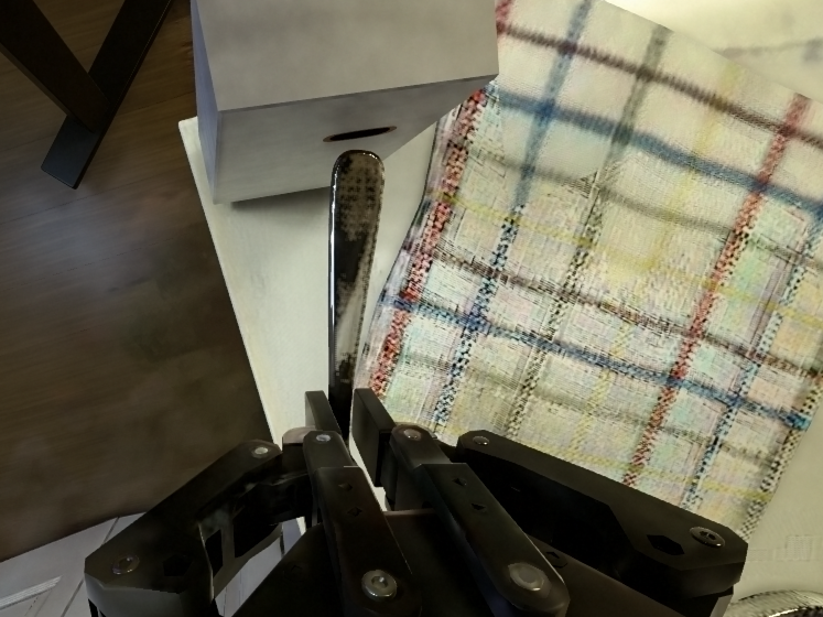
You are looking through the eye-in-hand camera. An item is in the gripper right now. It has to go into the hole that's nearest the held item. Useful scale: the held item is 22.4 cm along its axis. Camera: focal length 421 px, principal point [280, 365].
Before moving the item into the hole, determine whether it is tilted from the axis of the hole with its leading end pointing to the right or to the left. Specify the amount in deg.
Right, 13 degrees
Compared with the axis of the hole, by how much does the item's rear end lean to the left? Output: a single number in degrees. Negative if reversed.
13
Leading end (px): [360, 149]
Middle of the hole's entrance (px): [359, 134]
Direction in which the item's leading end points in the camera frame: [0.05, -0.96, -0.26]
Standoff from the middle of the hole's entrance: 4 mm
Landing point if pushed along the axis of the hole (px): [359, 135]
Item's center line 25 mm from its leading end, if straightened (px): [370, 225]
